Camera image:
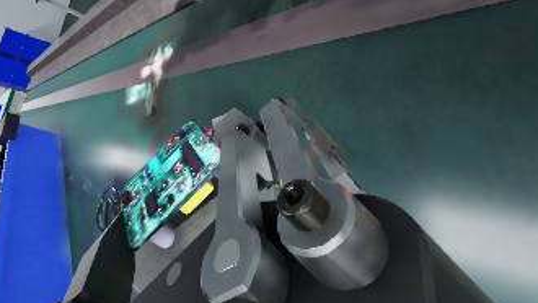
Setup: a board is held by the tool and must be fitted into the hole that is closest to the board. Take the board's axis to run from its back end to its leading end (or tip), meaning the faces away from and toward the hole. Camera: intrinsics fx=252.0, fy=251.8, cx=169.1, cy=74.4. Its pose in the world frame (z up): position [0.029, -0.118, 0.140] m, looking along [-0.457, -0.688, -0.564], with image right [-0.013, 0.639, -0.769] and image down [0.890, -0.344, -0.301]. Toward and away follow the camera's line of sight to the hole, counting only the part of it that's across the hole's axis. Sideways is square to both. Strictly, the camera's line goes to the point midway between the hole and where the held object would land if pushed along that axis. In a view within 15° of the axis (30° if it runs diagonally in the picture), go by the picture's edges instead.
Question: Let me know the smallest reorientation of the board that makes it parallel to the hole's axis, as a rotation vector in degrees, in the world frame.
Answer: [-4, -7, -1]

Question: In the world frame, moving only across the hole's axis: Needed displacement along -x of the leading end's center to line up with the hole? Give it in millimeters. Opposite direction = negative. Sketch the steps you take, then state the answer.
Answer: Move right ≈ -1.6 mm, along [-0.70, 0.51, -0.50]
Move to the far side ≈ 11.3 mm, along [-0.51, -0.85, -0.15]
x: -1.6 × -0.7 + 11.3 × -0.51 = -4.6 mm
=> 4.6

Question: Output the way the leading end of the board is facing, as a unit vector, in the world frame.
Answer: [0.39, -0.07, -0.92]

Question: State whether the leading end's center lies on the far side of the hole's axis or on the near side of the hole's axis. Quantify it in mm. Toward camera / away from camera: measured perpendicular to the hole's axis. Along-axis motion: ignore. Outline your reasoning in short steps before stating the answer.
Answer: Leading end at [192, 194], hole at [187, 193]
Gap along the axis ≈ 7.2 mm
Pushed straight in, it lands at [199, 202]
Its miss has a component of 14.5 px to the near side
Scale that way ≈ 1.29 px/mm
Offset = 14.5 / 1.29 = 11.2 mm
=> 11.2 mm to the near side

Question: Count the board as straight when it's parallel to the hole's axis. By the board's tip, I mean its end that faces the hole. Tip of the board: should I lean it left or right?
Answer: Left.

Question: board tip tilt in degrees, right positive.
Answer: 8

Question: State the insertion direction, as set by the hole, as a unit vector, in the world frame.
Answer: [0.50, -0.14, -0.86]
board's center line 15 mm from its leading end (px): [174, 181]
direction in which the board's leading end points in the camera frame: [0.66, 0.64, 0.39]
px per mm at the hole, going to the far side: 1.2
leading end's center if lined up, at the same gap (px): [180, 186]
